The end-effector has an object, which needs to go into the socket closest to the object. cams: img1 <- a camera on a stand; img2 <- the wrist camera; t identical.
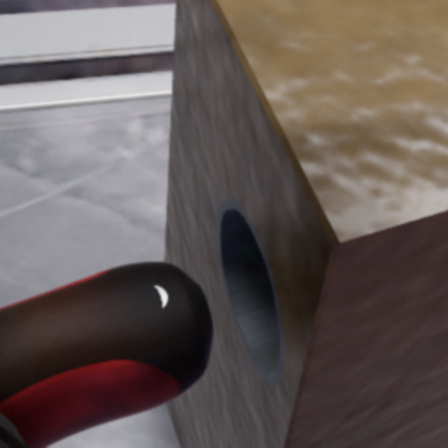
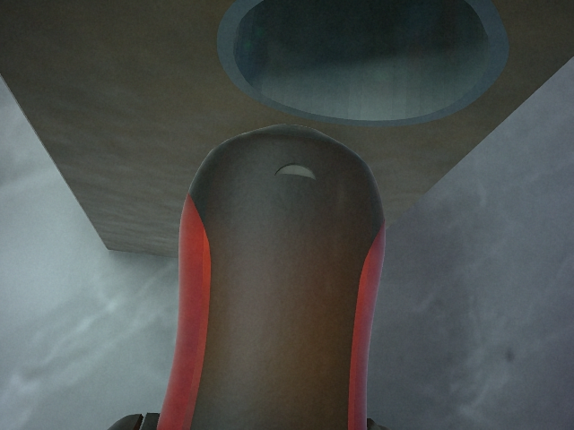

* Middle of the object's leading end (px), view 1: (206, 309)
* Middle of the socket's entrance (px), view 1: (248, 290)
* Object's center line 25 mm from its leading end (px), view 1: (26, 377)
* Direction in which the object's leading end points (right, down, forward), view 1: [0.89, -0.26, 0.38]
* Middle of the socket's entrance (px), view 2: (359, 62)
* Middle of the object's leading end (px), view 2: (292, 138)
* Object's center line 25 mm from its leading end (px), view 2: (265, 391)
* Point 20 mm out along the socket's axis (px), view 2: (344, 278)
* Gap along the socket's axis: 4 mm
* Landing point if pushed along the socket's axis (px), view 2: (296, 103)
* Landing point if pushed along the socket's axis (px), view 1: (233, 301)

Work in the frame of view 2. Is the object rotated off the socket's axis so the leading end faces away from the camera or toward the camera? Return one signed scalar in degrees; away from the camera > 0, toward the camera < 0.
-6

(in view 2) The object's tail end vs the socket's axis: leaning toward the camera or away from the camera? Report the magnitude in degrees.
Away, 6°

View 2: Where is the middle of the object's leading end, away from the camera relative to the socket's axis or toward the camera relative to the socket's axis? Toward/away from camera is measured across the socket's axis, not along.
Away

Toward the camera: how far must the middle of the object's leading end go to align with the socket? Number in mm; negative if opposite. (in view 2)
9

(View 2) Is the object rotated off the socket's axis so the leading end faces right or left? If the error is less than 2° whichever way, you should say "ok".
ok

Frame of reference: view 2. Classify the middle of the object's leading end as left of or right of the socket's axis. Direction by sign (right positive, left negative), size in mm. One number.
-6

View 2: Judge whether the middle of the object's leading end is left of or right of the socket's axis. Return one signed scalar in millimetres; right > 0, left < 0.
-6

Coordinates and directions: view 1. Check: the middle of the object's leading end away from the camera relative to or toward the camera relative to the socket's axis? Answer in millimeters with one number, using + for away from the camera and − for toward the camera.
10

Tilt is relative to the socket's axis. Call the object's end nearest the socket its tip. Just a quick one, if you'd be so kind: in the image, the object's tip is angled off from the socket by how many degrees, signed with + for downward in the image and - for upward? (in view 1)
-3°

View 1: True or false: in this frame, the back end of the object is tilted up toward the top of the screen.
False
